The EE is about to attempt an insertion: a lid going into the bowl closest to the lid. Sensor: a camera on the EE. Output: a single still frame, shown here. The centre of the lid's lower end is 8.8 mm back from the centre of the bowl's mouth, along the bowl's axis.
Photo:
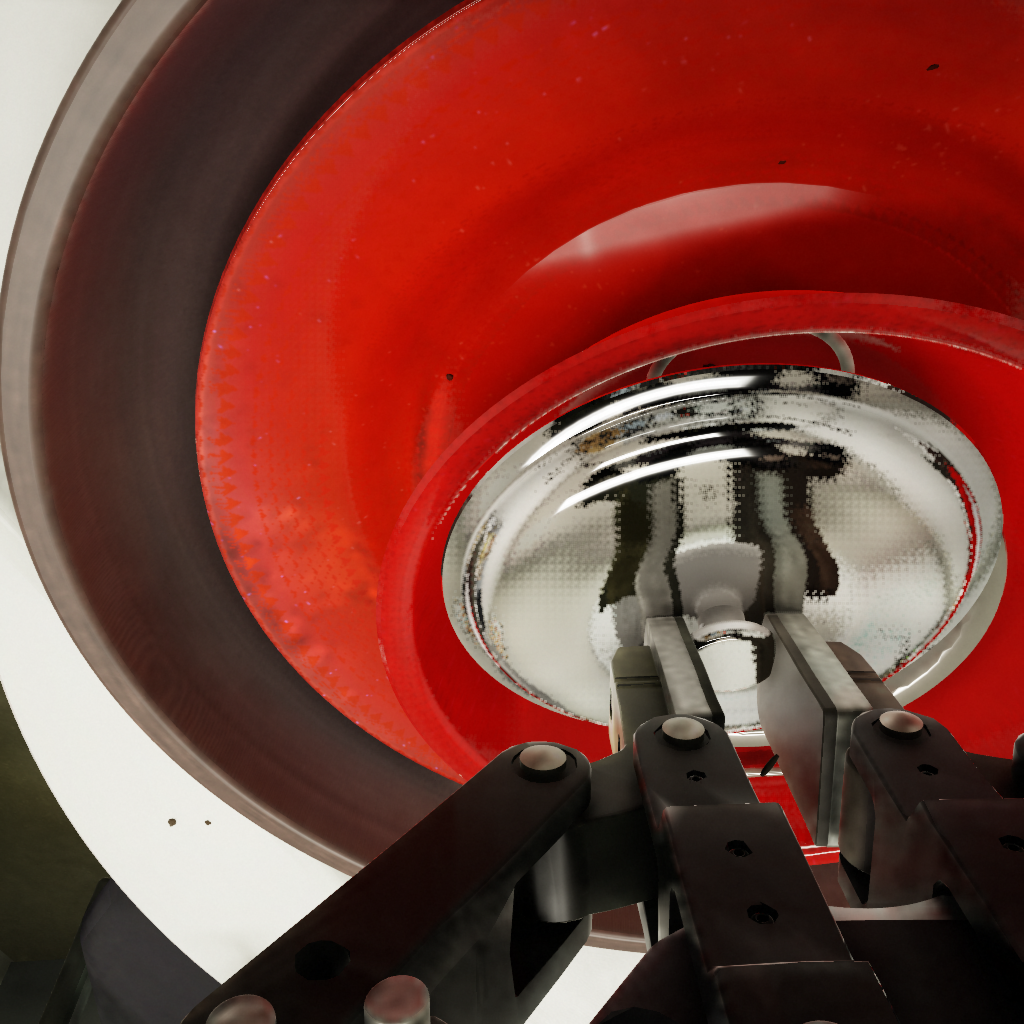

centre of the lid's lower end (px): (713, 580)
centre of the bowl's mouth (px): (771, 657)
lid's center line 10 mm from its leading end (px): (722, 625)
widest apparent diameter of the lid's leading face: 564 px
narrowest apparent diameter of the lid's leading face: 356 px
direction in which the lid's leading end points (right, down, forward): [-0.01, -0.72, 0.70]
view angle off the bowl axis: 49°
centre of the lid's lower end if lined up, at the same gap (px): (777, 690)
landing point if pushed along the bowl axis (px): (708, 548)
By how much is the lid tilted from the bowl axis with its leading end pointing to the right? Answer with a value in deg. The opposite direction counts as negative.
-2
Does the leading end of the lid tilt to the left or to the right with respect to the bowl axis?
left
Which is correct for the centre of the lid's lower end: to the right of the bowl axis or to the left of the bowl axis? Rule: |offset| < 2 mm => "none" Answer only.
left
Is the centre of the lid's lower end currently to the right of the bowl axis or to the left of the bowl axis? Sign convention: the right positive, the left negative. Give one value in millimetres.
-8.4
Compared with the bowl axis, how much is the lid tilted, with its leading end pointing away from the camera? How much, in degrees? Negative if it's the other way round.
-6
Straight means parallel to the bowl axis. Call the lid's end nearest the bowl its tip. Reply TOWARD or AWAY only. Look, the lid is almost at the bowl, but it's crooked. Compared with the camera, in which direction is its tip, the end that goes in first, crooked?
TOWARD
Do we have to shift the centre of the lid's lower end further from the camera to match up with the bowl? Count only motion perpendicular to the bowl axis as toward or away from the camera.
yes
